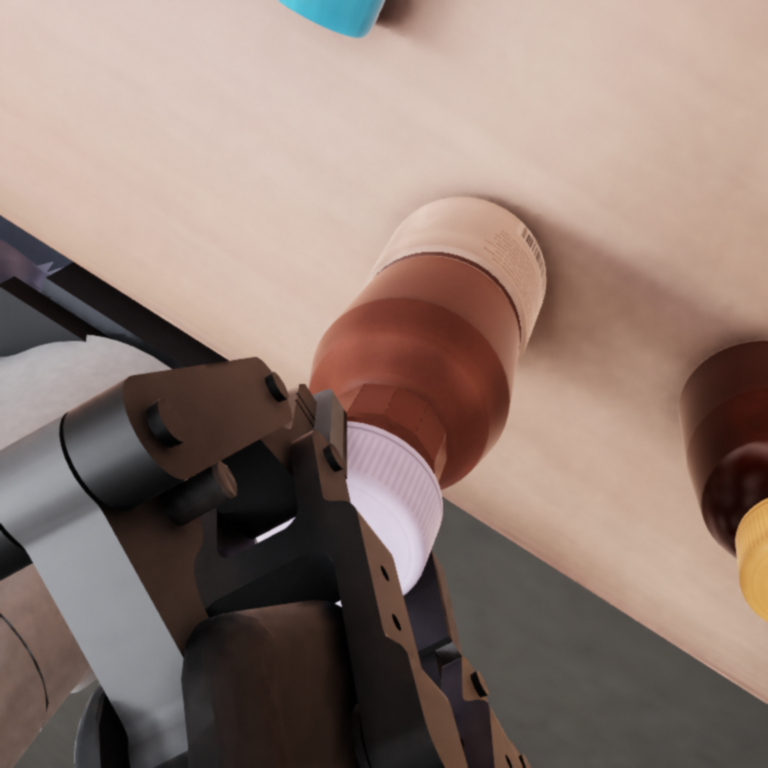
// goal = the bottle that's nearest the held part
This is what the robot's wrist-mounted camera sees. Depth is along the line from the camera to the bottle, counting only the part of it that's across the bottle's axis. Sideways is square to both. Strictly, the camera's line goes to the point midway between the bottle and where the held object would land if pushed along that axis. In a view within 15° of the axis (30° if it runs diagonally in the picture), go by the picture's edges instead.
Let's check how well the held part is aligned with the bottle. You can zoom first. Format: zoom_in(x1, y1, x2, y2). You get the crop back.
zoom_in(250, 330, 530, 610)
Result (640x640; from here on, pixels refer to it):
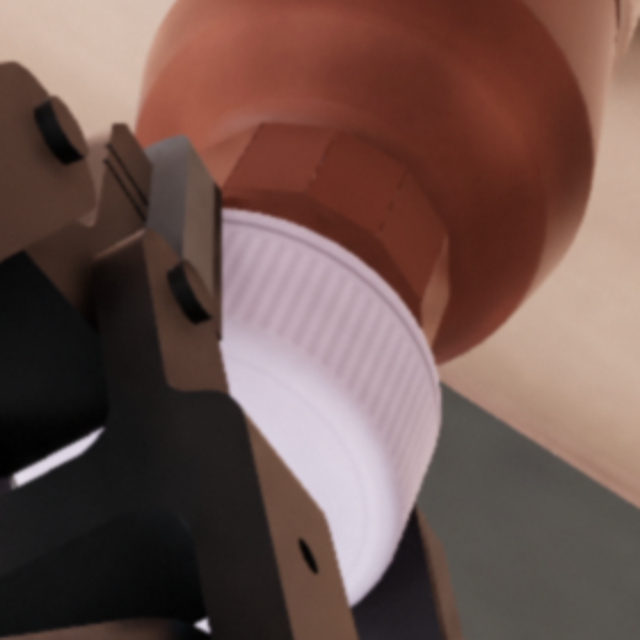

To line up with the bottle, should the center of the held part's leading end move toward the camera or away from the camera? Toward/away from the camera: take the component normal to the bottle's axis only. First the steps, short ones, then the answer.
Leading end at (251, 370), bottle at (273, 320)
Gap along the axis ≈ 16.7 mm
Pushed straight on, it lands at (293, 285)
Its miss has a component of 39.8 px toward the camera
Scale that way ≈ 6.98 px/mm
Offset = 39.8 / 6.98 = 5.7 mm
Answer: Away
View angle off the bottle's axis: 38°
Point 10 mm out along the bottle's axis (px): (248, 370)
